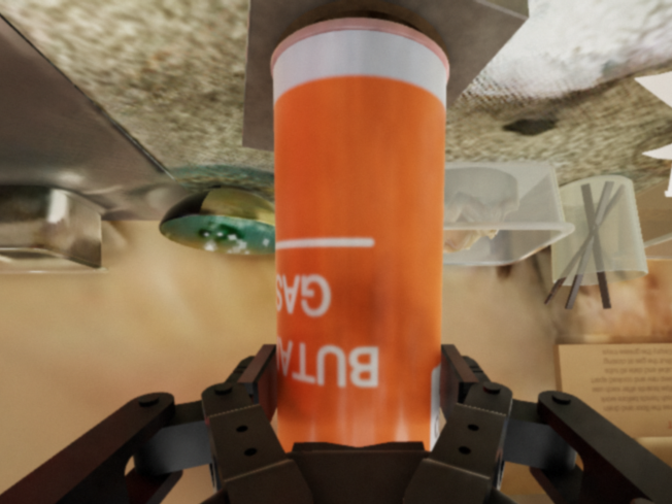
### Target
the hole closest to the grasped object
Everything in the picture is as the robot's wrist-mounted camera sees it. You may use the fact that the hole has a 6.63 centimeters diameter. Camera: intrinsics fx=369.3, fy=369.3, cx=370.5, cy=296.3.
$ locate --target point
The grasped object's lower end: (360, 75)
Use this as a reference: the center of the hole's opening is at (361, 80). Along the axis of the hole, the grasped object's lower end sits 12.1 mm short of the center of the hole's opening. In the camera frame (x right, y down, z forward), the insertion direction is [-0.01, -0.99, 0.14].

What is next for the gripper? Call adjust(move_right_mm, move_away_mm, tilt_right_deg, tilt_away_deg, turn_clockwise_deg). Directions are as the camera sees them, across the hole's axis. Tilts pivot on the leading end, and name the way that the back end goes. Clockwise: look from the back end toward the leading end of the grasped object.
adjust(0.3, 17.9, 1, -12, 0)
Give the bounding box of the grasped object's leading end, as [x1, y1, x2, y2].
[270, 15, 448, 112]
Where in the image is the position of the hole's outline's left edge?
(283, 80)
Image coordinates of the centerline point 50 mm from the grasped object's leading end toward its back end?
(359, 209)
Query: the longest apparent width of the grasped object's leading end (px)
178 px
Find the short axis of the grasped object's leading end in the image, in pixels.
96 px
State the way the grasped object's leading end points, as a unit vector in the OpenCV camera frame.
[0.01, -1.00, -0.07]
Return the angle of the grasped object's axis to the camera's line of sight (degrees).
63°
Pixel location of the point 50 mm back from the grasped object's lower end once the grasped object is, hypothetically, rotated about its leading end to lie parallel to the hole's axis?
(361, 201)
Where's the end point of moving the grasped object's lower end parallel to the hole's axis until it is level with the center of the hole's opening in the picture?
(360, 46)
